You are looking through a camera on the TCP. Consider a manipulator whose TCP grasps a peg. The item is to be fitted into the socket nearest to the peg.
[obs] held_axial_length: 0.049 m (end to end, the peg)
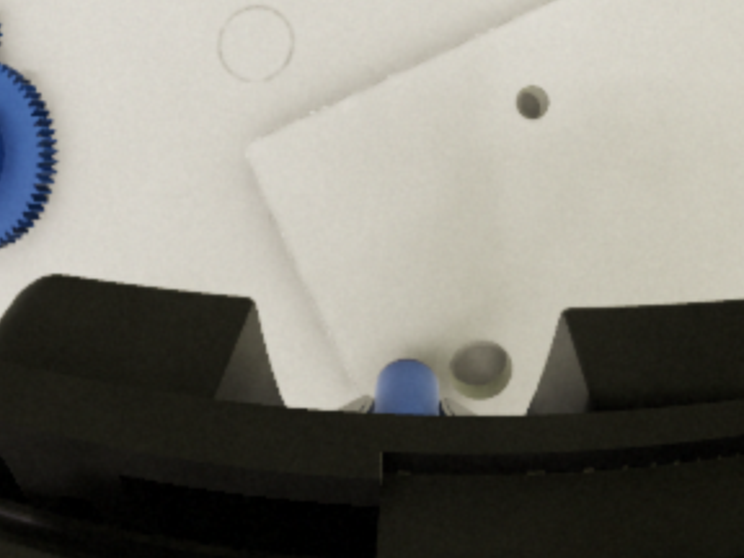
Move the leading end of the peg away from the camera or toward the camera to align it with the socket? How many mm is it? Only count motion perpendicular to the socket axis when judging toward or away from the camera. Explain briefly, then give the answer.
Leading end at (407, 386), socket at (480, 370)
Gap along the axis ≈ 6.5 mm
Pushed straight in, it lands at (407, 379)
Its miss has a component of 0.6 px away from the camera
Scale that way ≈ 3.52 px/mm
Offset = 0.6 / 3.52 = 0.2 mm
Final answer: Toward, 0.2 mm

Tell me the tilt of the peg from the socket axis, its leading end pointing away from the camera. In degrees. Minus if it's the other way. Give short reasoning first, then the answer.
If it were straight, the peg would be seen about 16° from end-on
It's seen about 23° from end-on
Its rear end leans 23 - 16 = 7° away from the camera, so its leading end points toward the camera
Final answer: -7
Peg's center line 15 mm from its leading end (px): (406, 410)
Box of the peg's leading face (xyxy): [375, 357, 438, 413]
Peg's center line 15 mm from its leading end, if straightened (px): (405, 403)
